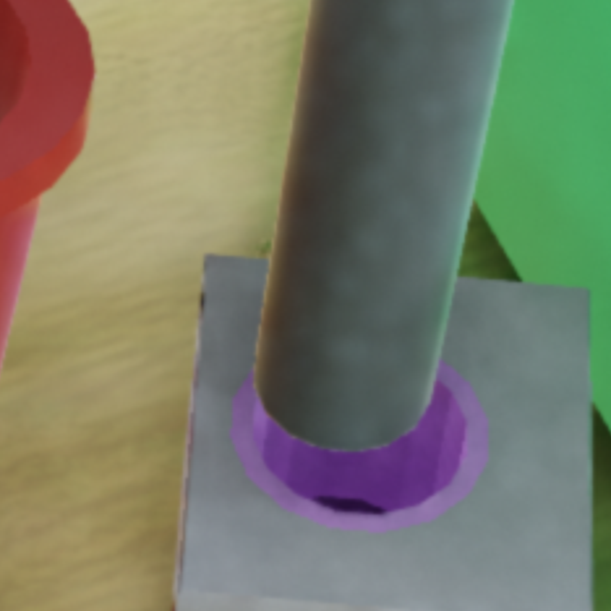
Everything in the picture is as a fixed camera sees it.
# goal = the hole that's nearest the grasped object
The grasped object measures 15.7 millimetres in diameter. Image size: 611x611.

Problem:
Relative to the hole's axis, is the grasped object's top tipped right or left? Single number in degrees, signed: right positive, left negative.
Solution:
1

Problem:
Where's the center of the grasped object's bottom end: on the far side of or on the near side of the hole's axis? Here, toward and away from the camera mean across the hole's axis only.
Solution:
near side

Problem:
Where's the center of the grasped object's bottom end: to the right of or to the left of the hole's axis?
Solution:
left

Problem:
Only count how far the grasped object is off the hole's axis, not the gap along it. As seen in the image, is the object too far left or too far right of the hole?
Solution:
Too far left

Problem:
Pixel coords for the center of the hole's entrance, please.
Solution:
(360, 429)

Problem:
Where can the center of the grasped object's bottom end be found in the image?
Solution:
(340, 392)

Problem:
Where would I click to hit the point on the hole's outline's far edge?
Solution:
(372, 348)

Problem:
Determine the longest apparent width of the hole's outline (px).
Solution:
215 px

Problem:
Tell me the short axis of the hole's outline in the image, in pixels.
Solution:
163 px

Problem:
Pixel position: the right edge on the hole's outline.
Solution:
(468, 445)

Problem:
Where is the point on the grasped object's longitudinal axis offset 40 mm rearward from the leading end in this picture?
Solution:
(398, 69)

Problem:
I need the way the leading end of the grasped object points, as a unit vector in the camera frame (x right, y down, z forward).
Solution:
[-0.10, 0.65, 0.75]

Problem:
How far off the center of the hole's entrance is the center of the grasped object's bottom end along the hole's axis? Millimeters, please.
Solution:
8.2 mm

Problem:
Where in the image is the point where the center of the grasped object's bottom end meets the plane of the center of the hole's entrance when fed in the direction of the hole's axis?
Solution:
(331, 451)

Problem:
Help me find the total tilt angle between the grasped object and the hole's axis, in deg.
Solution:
1°
